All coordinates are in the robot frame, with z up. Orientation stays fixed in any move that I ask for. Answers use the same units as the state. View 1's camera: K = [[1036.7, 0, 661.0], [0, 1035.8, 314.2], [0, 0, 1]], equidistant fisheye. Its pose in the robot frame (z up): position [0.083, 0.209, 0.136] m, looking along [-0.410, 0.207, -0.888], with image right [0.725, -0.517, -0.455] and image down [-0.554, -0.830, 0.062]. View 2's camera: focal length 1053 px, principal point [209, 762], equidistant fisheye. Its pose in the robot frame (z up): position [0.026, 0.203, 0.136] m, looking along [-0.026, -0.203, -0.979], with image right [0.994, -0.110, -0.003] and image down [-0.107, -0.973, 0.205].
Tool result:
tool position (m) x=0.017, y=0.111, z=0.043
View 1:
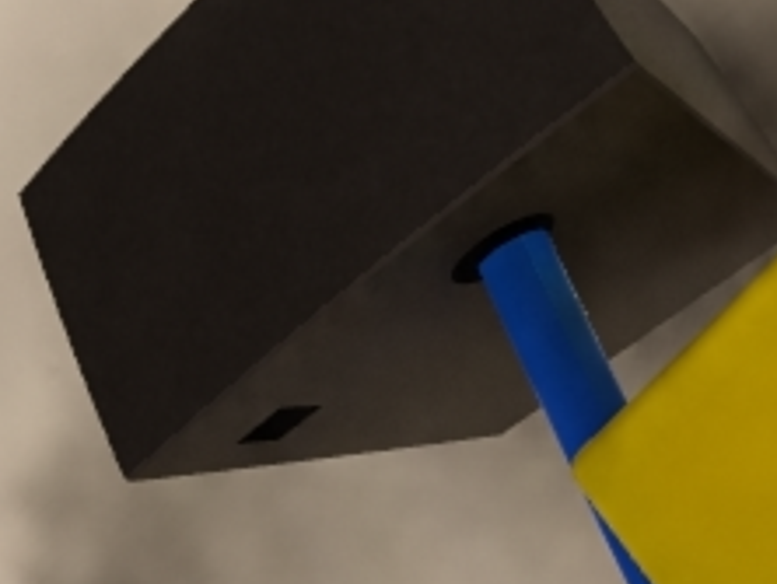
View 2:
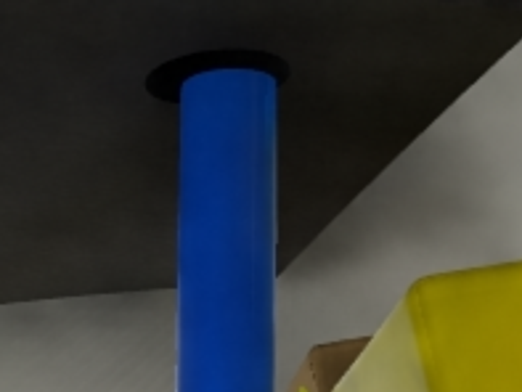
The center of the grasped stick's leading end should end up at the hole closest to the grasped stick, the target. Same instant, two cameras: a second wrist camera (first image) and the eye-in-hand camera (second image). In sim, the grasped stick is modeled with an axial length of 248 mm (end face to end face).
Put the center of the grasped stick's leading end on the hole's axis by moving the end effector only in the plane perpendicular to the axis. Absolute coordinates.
x=0.016, y=0.111, z=0.043
